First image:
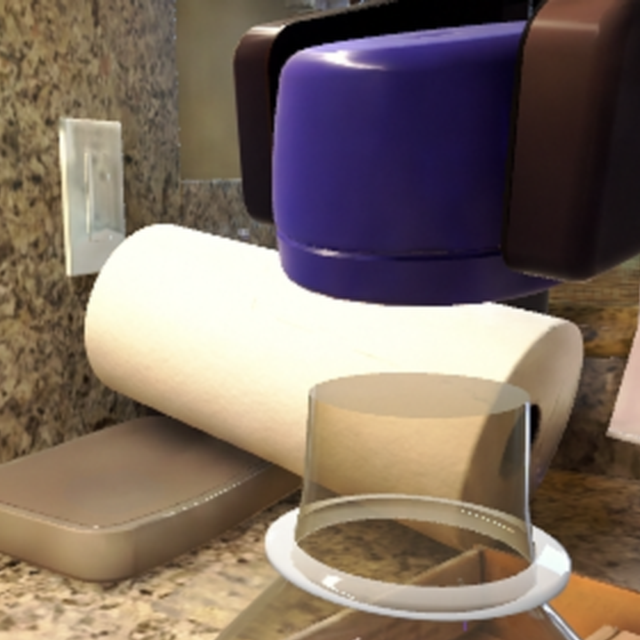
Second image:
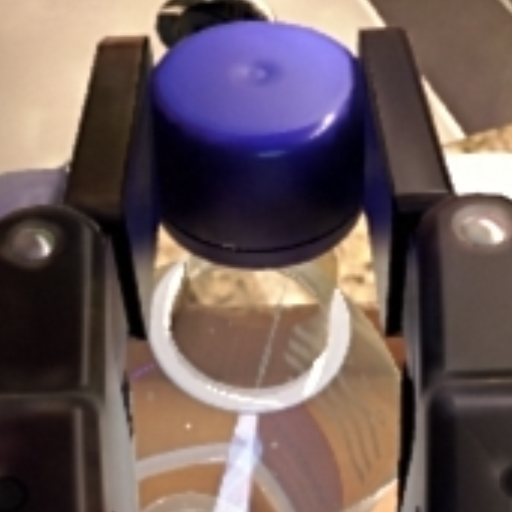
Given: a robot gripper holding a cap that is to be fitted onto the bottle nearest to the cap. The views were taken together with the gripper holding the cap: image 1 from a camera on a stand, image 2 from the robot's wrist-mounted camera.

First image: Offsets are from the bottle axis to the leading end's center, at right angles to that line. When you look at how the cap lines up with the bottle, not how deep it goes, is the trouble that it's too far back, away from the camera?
No
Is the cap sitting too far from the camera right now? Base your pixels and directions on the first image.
No
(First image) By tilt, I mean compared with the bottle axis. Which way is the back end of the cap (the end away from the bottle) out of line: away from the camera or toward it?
Toward it
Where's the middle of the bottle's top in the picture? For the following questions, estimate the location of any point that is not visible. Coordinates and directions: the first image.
(414, 391)
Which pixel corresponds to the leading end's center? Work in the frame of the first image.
(424, 263)
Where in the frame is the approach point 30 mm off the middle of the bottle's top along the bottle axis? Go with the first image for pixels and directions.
(425, 107)
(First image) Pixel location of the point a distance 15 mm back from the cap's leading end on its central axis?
(430, 111)
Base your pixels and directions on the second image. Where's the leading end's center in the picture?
(259, 197)
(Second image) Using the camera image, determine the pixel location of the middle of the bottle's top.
(263, 263)
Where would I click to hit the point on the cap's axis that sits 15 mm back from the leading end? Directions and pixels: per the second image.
(257, 114)
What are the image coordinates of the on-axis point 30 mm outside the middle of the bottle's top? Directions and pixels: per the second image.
(289, 135)
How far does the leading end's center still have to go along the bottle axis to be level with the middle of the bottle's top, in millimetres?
14.4 mm
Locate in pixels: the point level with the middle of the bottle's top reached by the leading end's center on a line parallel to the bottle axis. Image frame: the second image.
(249, 253)
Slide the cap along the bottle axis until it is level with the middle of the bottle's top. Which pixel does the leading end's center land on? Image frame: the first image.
(419, 397)
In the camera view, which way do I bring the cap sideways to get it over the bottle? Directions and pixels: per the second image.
To the right
